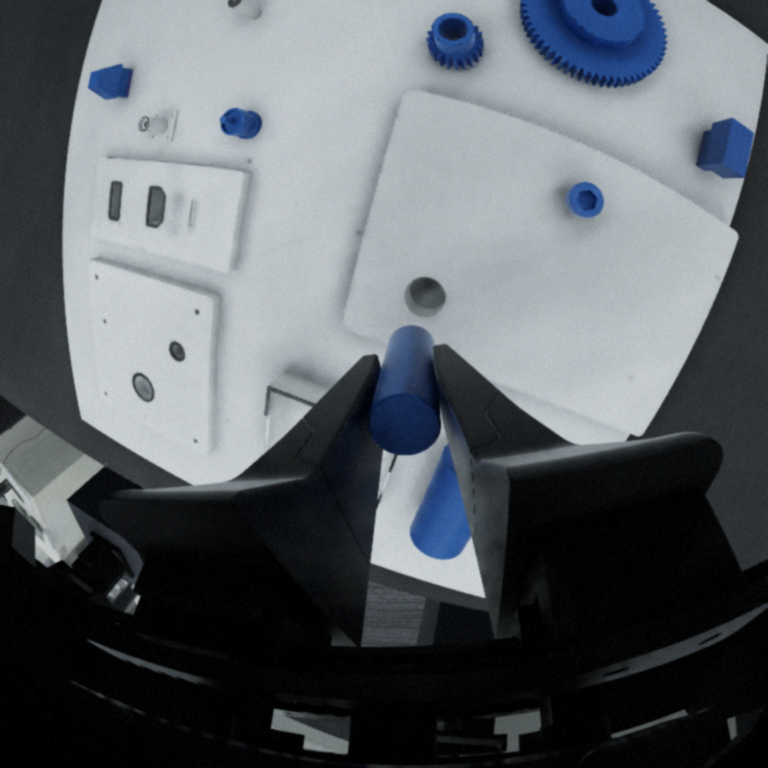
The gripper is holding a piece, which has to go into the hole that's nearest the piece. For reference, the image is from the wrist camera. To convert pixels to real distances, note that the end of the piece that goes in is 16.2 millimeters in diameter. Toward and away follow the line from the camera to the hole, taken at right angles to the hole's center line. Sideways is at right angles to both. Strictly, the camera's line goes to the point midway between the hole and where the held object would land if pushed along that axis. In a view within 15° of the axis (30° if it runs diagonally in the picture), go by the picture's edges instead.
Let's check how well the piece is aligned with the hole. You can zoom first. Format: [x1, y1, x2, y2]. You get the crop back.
[320, 260, 540, 480]
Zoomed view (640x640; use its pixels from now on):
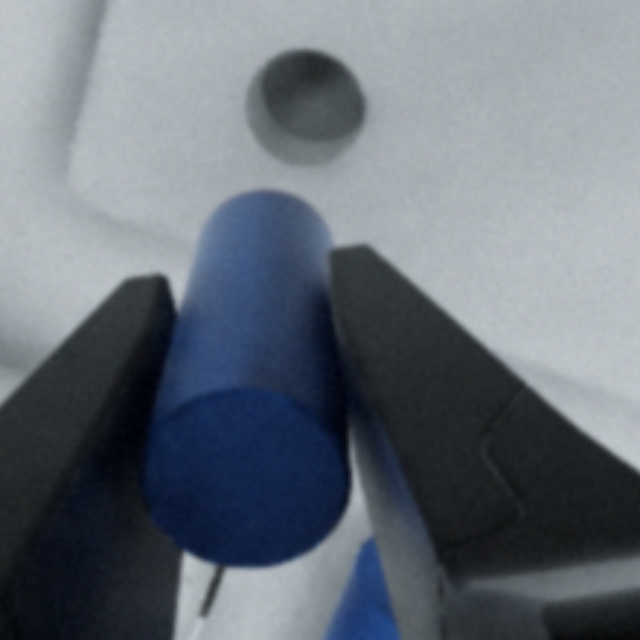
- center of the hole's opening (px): [304, 109]
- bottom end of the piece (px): [265, 254]
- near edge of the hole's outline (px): [332, 56]
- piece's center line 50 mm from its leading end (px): [254, 483]
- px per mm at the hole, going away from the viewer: 6.9
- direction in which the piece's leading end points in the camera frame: [0.08, -0.43, 0.90]
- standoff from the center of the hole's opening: 33.2 mm
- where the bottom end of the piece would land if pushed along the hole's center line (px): [304, 174]
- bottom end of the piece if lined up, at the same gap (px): [265, 175]

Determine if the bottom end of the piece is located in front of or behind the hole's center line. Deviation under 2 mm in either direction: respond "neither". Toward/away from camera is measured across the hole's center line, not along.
behind

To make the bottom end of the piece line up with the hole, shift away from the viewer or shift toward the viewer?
toward

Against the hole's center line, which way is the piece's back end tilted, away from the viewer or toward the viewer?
toward

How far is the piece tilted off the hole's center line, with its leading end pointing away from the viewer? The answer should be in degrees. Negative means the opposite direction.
4
